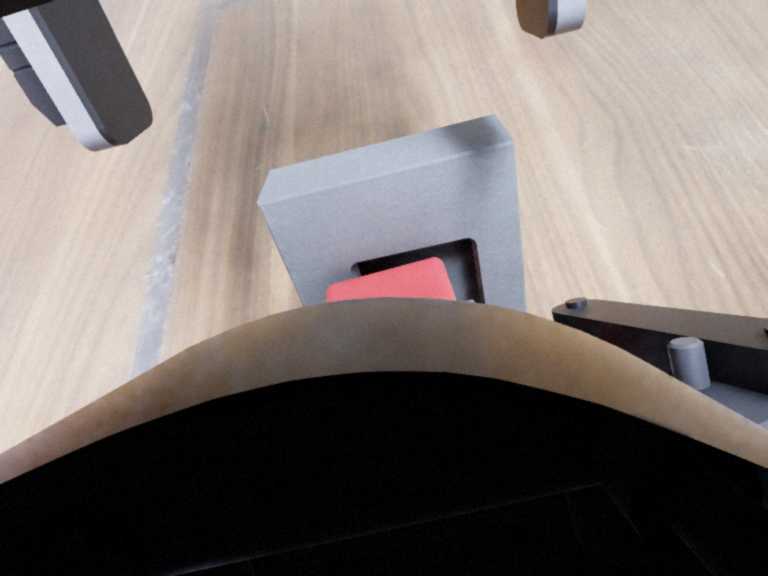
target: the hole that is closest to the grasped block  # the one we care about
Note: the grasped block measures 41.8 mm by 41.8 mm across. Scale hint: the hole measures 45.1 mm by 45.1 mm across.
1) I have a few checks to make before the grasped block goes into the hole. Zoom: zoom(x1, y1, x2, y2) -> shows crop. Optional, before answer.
zoom(260, 130, 560, 430)
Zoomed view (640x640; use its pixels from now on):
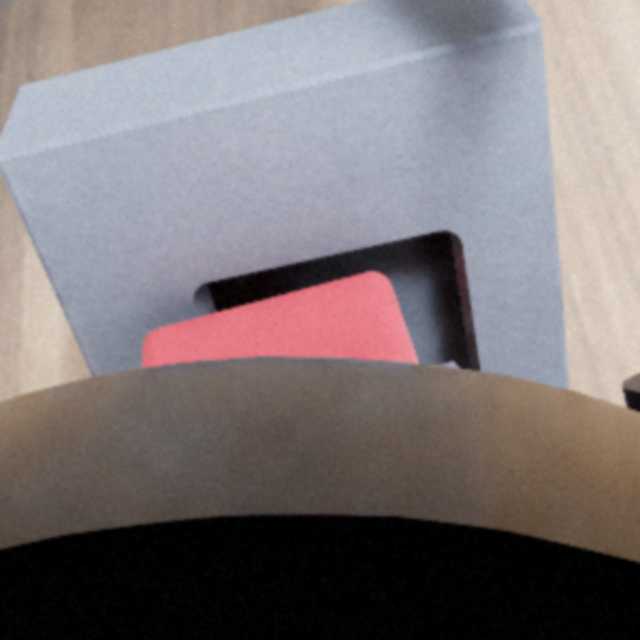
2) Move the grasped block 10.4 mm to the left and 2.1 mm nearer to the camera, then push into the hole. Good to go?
Not yet. That move goes the wrong way. Tilt the grasped block's back end 3 degrees to the left, pivoting on its leading end. Shift the grasped block 10.4 mm to the right and 2.1 mm nearer to the camera. Then guide it straight in.
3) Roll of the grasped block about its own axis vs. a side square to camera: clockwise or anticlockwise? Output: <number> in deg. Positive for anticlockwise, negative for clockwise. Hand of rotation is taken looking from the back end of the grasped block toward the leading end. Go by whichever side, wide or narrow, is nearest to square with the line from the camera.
7
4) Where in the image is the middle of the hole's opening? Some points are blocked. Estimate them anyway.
[347, 362]
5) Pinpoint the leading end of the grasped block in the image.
[290, 389]
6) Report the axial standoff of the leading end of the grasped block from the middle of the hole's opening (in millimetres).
2.7
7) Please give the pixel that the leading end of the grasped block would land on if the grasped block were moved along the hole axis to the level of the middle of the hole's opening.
[289, 379]
